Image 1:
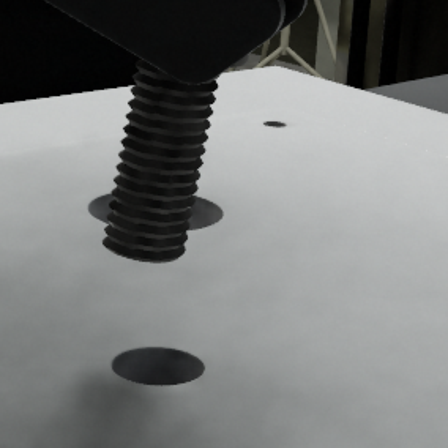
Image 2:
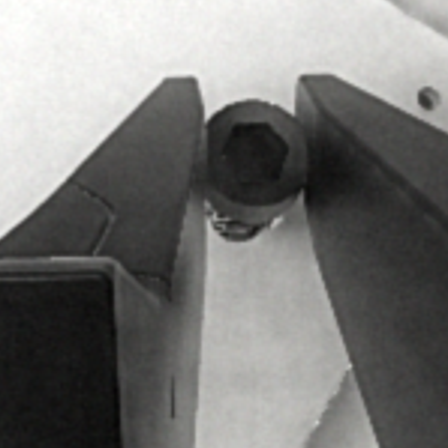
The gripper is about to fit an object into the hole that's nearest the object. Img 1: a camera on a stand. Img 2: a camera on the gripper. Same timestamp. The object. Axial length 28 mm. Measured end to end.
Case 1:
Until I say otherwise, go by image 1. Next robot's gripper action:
Tilt the object's rear end 7.8° left, pivoting on its leading end. Shift the object 0.0020 m right and 0.0053 m closer to the camera. Then push it straight in.
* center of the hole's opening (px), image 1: (158, 365)
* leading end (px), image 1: (143, 249)
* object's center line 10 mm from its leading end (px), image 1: (161, 153)
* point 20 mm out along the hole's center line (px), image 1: (168, 168)
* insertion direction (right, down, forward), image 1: [-0.08, 0.95, 0.31]
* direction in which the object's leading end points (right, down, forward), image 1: [-0.21, 0.94, 0.26]
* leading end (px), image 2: (236, 213)
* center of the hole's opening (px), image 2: (258, 199)
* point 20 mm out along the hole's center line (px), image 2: (281, 179)
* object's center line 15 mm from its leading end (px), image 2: (245, 183)
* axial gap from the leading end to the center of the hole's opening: 0.0100 m
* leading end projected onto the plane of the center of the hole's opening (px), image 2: (227, 220)
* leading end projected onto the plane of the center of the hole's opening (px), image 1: (138, 343)
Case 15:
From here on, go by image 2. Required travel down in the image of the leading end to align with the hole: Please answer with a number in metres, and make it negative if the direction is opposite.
-0.0032
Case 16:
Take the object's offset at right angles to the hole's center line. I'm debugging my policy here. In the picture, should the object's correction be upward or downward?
Upward
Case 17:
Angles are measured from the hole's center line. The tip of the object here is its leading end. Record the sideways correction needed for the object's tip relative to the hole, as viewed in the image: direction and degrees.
Left, 3.2°
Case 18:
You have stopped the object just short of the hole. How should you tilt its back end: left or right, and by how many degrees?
Right, 3.2°
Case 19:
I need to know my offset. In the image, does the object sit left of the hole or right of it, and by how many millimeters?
Left of it, 4.7 mm
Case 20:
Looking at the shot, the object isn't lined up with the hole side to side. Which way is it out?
Left
